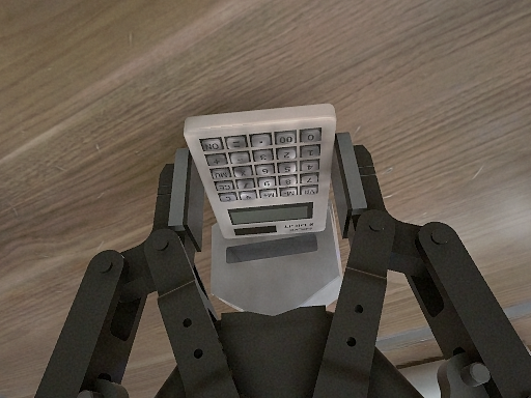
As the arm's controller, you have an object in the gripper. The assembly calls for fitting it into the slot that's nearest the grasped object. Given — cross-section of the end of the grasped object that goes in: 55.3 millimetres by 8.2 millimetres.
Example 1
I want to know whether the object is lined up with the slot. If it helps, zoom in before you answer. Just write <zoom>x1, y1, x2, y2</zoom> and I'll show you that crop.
<zoom>120, 30, 400, 310</zoom>
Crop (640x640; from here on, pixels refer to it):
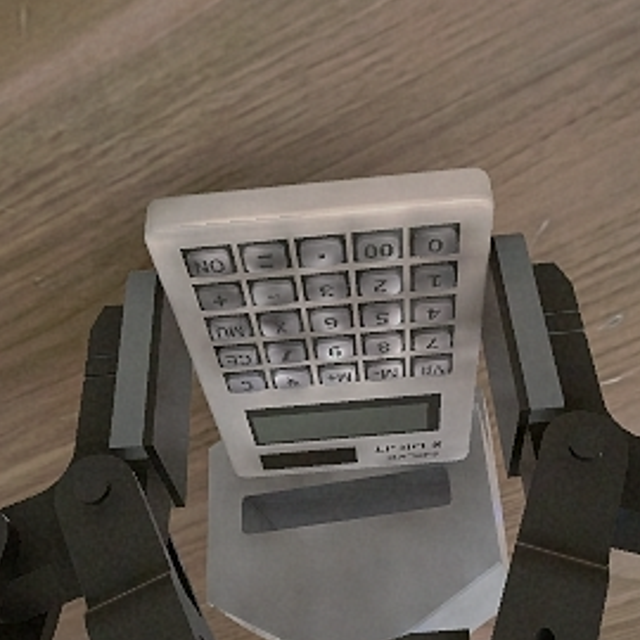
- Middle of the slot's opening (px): [343, 500]
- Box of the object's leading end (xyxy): [238, 432, 466, 480]
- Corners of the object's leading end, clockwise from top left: [238, 451], [462, 432], [466, 461], [238, 480]
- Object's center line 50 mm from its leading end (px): [333, 334]
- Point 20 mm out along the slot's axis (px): [323, 473]
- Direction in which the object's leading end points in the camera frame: [0.08, 0.53, 0.84]
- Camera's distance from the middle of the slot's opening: 23.6 cm
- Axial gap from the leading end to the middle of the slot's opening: 30.0 mm
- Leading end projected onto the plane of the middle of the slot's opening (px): [377, 499]
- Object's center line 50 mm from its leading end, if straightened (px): [287, 352]
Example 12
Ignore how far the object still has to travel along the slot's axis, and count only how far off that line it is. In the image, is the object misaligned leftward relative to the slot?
No
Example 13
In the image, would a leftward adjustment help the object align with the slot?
Yes
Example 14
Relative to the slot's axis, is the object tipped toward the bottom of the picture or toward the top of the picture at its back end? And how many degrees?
Up, 4°
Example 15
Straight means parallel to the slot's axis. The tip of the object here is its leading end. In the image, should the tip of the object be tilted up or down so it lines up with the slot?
up
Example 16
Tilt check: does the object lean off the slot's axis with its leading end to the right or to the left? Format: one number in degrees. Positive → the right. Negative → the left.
-10
